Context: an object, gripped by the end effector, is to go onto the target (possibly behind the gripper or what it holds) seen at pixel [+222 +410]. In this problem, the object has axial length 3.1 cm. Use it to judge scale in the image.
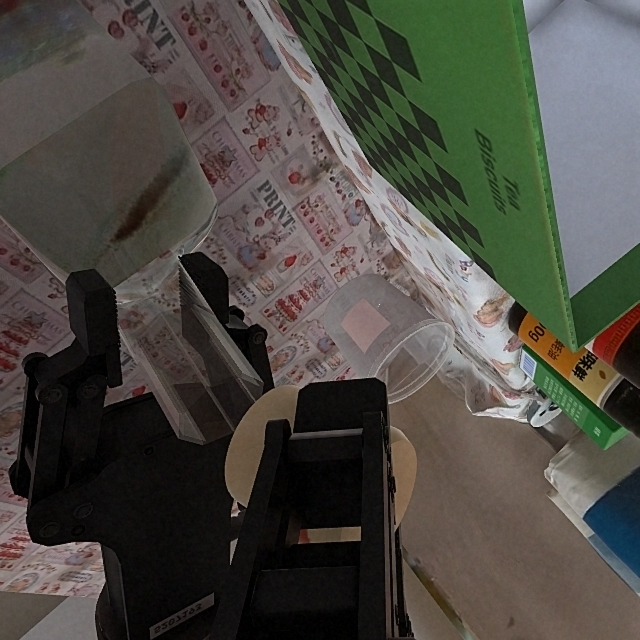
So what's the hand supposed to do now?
Swing the object's rear end 21° to the left and 10° further from the camera, pivoting on its leading end. Shift the object 5 mm to the left and 1 mm nearer to the camera. Then slide it straight on.
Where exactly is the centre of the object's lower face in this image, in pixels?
(272,444)
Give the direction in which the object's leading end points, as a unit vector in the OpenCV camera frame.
[-0.77, -0.27, 0.58]
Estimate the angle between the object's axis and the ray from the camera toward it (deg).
55
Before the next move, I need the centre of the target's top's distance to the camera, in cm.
14.7 cm
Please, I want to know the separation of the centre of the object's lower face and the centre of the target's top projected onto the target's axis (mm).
15
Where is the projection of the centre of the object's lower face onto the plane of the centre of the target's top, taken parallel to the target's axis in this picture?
(242,400)
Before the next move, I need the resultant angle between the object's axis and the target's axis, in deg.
24
